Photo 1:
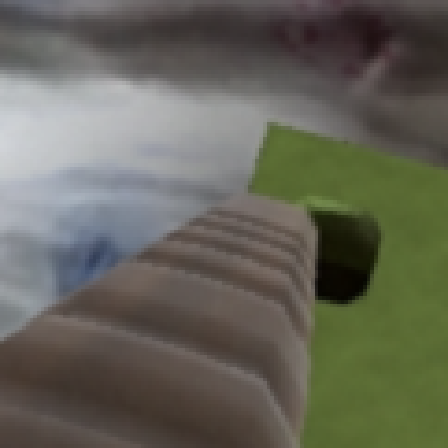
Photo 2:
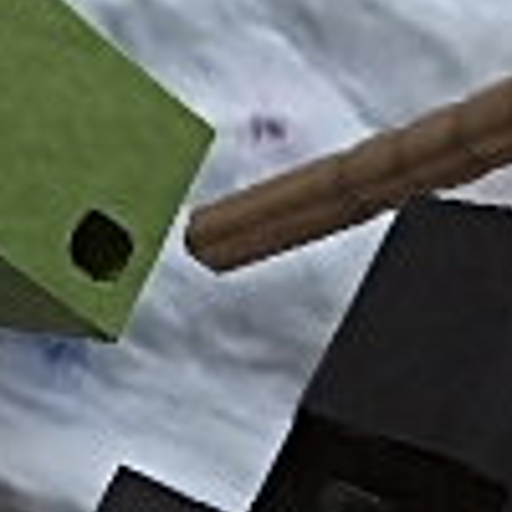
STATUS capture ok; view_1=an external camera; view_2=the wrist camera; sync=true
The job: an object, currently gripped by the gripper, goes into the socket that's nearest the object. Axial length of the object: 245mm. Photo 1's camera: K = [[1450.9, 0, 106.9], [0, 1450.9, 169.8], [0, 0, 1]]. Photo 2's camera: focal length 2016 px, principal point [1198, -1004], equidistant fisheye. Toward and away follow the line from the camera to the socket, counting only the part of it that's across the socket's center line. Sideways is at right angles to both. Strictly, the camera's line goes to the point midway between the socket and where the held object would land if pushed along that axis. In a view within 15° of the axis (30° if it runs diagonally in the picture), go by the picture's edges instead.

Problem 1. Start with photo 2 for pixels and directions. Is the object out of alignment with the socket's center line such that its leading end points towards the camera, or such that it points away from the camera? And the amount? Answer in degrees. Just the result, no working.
3.1° towards
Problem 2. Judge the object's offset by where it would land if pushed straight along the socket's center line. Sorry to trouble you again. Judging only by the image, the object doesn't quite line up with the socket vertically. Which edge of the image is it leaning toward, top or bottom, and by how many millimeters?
Top, 1.3 mm
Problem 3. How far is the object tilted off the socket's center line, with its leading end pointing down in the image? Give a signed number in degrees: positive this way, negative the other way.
14.2
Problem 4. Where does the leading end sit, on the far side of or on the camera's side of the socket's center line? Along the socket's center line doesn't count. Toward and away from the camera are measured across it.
Far side
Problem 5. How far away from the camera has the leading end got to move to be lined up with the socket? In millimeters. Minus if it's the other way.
-4.8
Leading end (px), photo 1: [259, 247]
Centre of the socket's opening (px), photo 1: [326, 249]
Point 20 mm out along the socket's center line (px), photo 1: [321, 195]
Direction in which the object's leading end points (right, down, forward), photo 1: [0.15, -0.02, 0.99]
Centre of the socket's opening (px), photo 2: [100, 247]
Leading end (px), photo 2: [207, 241]
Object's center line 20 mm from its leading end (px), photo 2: [317, 200]
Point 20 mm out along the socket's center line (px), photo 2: [197, 252]
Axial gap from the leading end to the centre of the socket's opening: 15.3 mm
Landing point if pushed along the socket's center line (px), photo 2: [134, 238]
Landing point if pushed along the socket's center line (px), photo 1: [271, 282]
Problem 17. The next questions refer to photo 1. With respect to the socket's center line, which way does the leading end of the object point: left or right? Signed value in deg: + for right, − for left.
-0.5
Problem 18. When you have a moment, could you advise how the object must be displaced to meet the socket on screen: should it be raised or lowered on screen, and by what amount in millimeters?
Raised, 2.4 mm
